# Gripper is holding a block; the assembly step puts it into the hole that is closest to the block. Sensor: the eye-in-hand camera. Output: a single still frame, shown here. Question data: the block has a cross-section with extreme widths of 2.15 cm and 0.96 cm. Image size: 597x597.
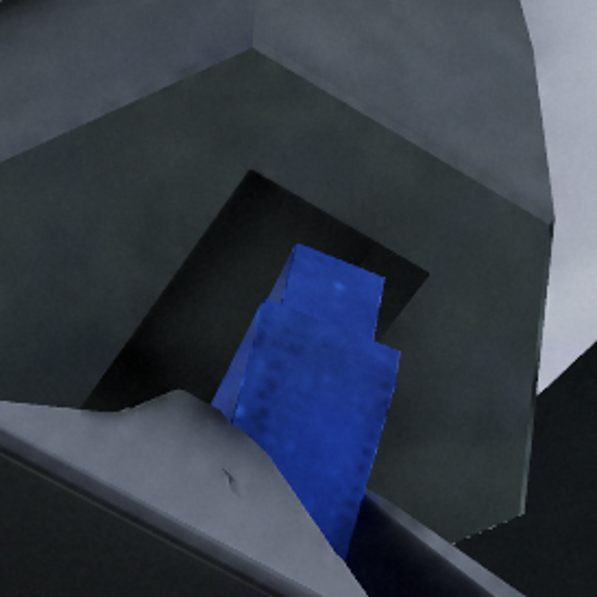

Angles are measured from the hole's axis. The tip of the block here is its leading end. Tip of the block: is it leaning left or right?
Right.

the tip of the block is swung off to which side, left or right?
right

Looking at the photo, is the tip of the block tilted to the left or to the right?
To the right.

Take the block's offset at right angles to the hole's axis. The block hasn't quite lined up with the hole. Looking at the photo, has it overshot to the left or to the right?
It has overshot to the right.

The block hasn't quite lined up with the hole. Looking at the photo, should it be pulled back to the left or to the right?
It should be pulled back to the left.

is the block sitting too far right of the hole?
yes

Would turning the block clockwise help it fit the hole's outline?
Yes.

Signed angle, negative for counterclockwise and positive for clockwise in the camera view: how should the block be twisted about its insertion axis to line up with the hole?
10°

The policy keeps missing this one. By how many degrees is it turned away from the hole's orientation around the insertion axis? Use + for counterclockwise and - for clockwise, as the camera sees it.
10°

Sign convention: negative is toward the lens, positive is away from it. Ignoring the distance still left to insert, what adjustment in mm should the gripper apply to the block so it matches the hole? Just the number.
4.1

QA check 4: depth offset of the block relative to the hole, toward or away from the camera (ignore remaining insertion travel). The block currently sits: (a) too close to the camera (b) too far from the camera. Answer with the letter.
a

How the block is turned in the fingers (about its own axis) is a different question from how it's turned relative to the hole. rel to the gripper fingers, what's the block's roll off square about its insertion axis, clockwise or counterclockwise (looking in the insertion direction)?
counterclockwise

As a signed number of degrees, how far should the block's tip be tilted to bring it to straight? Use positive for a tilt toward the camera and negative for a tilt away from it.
-8°

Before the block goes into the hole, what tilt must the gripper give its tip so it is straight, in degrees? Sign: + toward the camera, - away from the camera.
-8°

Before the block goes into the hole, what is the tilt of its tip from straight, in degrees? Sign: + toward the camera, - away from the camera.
+8°
